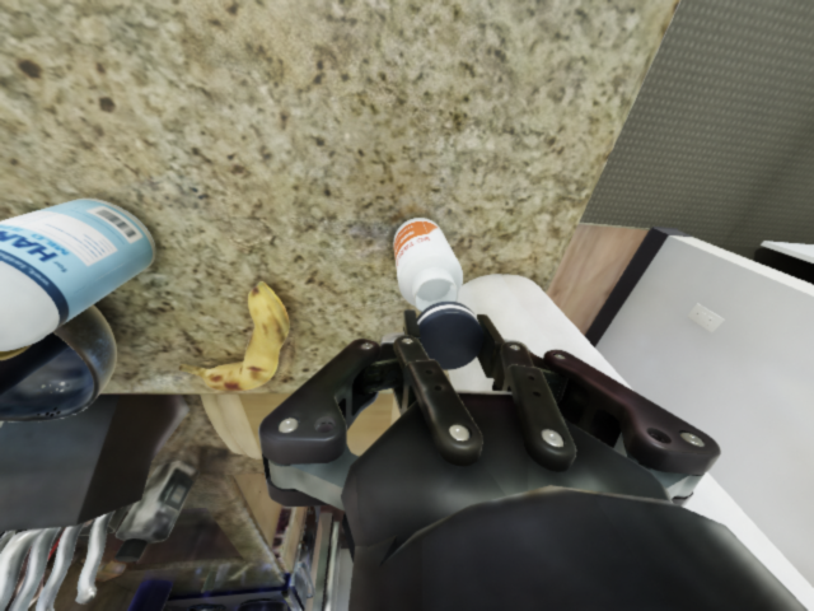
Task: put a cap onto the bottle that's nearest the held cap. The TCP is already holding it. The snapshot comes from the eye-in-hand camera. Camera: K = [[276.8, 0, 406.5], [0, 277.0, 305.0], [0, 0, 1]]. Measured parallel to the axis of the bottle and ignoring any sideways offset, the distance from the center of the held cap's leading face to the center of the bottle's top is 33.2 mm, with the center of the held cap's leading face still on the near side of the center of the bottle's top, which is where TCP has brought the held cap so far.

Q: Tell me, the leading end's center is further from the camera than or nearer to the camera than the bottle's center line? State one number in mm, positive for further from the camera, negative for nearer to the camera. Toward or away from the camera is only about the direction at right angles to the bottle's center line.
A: 2.1
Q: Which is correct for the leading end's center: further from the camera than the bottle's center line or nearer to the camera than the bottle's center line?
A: Further
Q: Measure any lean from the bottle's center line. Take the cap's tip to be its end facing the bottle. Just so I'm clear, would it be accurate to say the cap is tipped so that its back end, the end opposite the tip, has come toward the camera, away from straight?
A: Yes
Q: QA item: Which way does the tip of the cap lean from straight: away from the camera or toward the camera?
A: The tip leans 10° away from the camera.
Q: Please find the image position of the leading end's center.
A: (445, 330)
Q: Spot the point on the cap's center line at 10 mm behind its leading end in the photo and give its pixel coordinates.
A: (448, 339)
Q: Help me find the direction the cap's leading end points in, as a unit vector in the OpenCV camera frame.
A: [-0.02, -0.44, 0.90]
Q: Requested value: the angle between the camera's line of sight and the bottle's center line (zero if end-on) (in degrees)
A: 35 degrees
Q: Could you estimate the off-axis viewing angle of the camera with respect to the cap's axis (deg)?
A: 32 degrees
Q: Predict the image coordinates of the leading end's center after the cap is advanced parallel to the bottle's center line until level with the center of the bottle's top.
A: (436, 300)
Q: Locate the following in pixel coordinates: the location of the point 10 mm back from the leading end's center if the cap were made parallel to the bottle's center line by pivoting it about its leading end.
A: (449, 341)
